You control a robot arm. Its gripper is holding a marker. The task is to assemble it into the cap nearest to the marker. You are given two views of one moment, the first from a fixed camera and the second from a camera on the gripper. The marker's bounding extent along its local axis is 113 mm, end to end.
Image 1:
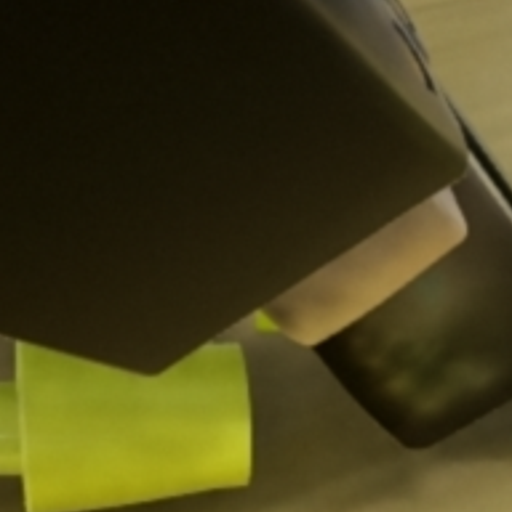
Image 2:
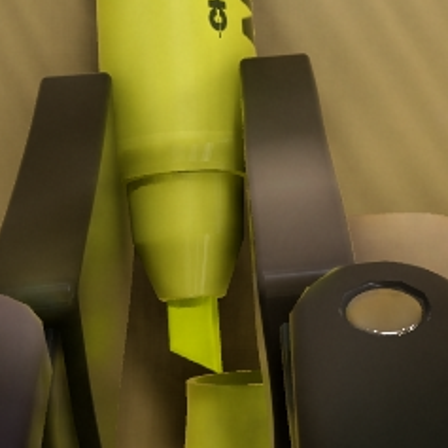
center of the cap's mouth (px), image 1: (241, 414)
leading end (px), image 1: (255, 311)
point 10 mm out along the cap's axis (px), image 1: (336, 409)
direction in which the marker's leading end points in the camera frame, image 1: [-0.98, 0.01, -0.18]
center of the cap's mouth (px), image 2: (253, 377)
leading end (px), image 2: (206, 373)
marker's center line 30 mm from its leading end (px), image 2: (188, 84)
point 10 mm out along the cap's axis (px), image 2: (247, 285)
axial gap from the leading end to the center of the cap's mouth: 2 mm
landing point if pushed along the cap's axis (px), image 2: (206, 390)
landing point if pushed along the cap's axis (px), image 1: (238, 312)

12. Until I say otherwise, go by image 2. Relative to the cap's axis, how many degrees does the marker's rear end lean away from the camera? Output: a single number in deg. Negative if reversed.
5

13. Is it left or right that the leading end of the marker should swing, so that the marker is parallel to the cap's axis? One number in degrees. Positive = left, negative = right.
0

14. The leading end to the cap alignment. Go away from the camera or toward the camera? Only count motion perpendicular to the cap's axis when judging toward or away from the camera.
away

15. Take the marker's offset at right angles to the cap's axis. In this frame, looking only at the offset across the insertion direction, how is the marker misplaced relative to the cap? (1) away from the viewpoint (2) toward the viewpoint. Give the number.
2

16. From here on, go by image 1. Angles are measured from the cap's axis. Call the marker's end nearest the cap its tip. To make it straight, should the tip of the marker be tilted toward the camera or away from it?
The tip should be tilted 3° away from the camera.

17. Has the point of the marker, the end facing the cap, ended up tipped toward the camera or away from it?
Toward the camera
